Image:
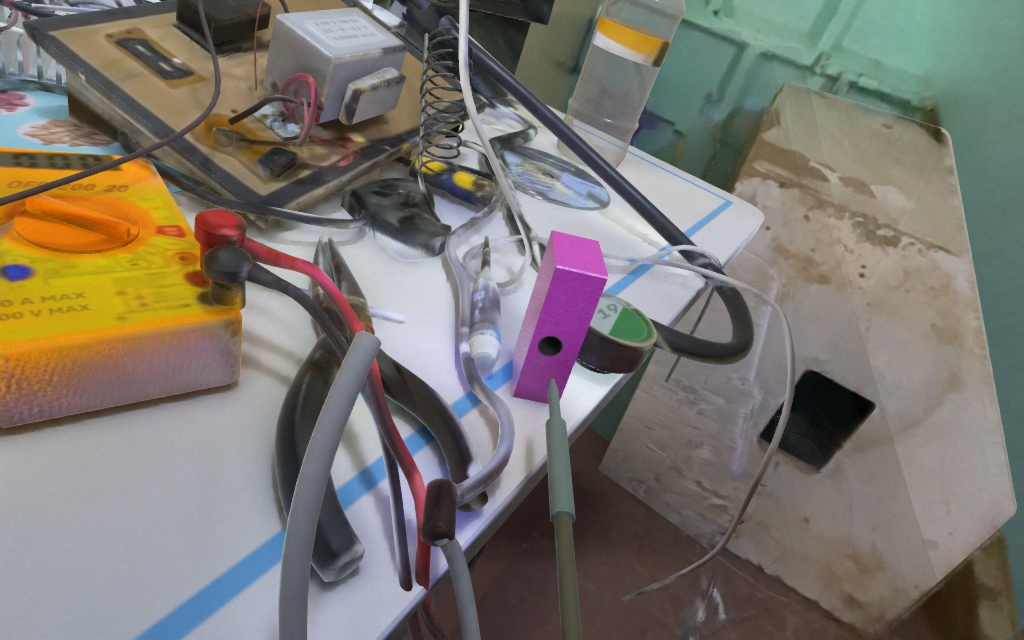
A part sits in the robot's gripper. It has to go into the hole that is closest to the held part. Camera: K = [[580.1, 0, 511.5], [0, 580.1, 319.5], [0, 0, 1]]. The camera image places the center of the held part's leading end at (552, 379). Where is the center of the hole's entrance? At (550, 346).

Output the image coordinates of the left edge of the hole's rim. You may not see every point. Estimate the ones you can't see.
(538, 347)
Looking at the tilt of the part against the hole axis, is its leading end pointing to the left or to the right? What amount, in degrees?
Right, 0.4 degrees
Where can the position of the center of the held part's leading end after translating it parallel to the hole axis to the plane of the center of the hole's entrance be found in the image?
(549, 346)
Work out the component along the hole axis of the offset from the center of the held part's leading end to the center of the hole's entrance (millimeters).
22 mm
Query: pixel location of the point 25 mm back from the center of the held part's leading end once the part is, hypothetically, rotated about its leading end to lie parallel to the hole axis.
(556, 423)
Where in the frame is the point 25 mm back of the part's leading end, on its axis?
(555, 420)
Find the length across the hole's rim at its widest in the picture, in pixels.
23 px
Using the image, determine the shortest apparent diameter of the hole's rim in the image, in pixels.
18 px
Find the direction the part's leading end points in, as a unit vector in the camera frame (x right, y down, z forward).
[0.02, -0.50, 0.87]
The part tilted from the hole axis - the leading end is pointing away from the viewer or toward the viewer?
Away
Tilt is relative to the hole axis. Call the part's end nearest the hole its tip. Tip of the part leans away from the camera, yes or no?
Yes
